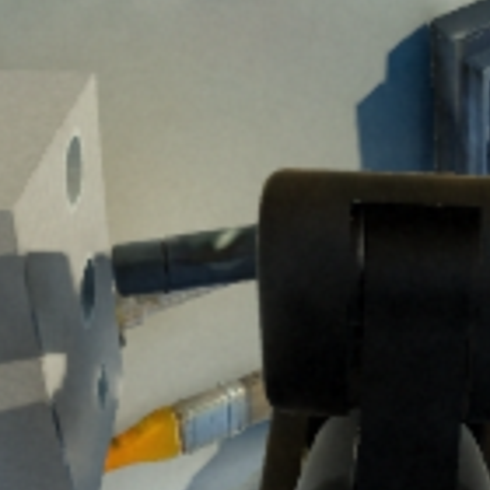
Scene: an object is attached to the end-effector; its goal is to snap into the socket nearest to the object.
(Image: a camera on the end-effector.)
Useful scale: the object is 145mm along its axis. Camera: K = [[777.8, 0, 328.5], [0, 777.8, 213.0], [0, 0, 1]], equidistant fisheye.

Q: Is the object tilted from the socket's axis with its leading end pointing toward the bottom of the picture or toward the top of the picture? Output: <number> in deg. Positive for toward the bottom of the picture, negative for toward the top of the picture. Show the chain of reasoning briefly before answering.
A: Leading end at (113, 271)
30 mm back along its center line: (252, 252)
If it were straight, that would be at (253, 277)
The difference has a component of 25.2 px toward the top of the picture
At about 4.71 px/mm, that's 25.2 / 4.71 = 5.4 mm
Its back end leans asin(5.4 / 30) = 10° that way, so its leading end points toward the bottom of the picture
Answer: 10

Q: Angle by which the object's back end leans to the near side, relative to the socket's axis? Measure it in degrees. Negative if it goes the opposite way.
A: -5

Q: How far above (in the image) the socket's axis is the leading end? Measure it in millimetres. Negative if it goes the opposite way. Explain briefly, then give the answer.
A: Leading end at (113, 271), socket at (88, 290)
Gap along the axis ≈ 4.9 mm
Pushed straight in, it lands at (91, 270)
Its miss has a component of 19.9 px toward the top of the picture
Scale that way ≈ 4.71 px/mm
Offset = 19.9 / 4.71 = 4.2 mm
Answer: 4.2

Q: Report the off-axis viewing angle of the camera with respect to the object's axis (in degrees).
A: 83

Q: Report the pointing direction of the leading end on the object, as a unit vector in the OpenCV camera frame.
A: [-0.98, 0.13, -0.17]

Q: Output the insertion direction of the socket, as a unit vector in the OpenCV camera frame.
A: [-1.00, -0.04, -0.07]
